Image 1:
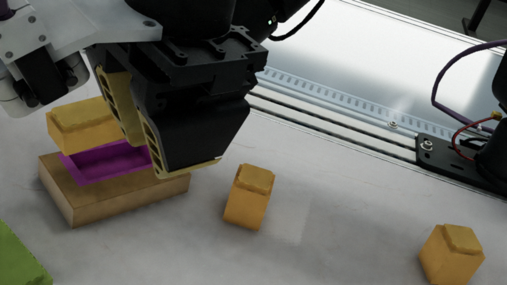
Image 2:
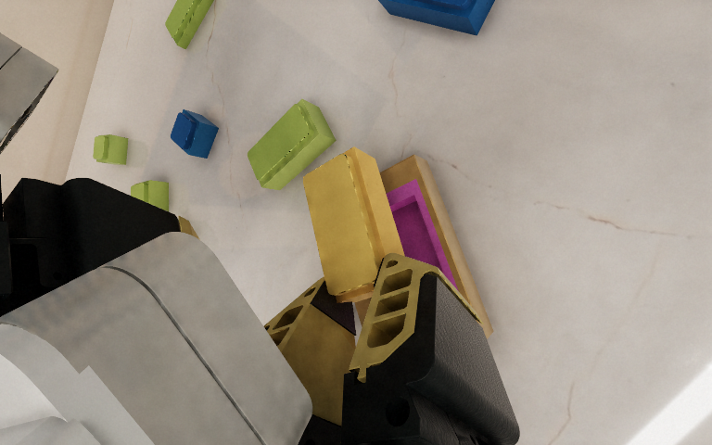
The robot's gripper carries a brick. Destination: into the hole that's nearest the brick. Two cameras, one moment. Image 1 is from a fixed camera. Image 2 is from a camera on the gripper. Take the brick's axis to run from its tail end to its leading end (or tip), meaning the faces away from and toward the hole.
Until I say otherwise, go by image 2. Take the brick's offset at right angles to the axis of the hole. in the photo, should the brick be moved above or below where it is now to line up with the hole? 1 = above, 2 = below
2

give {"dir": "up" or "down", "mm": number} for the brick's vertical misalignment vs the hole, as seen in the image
{"dir": "up", "mm": 18}

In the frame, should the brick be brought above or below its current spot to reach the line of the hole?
Below

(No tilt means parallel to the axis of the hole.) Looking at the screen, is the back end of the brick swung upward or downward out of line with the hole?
upward

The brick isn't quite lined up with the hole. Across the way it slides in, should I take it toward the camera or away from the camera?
toward

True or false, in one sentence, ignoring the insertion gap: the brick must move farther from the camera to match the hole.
False, it must not move farther from the camera.
